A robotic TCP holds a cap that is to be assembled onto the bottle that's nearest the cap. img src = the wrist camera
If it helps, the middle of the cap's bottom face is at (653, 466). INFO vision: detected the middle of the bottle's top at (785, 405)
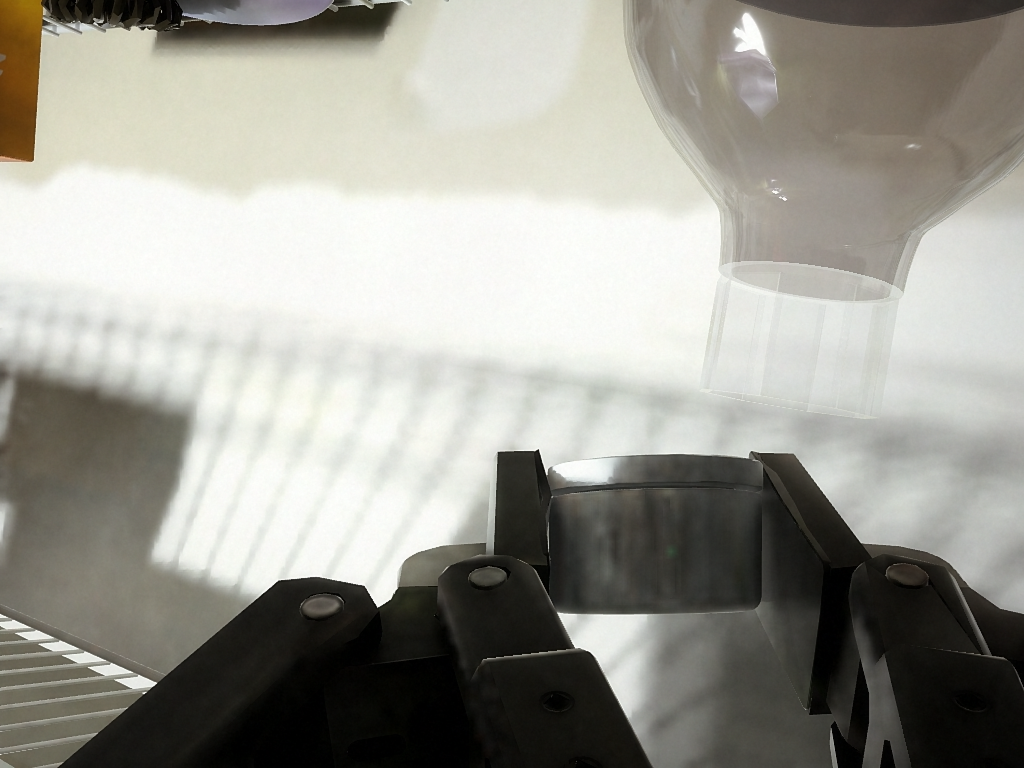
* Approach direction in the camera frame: [0.18, -0.98, 0.03]
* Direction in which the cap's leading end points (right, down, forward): [-0.01, -0.98, 0.19]
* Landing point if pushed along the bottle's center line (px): (668, 383)
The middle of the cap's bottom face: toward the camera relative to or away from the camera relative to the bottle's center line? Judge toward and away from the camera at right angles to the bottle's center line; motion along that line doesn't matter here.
Toward
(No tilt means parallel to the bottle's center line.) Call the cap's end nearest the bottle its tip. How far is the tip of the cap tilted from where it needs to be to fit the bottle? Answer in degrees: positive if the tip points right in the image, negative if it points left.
-12.7°
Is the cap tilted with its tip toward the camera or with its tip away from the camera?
It's tilted 6.8° with its tip away from the camera.
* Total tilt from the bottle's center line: 14.4 degrees
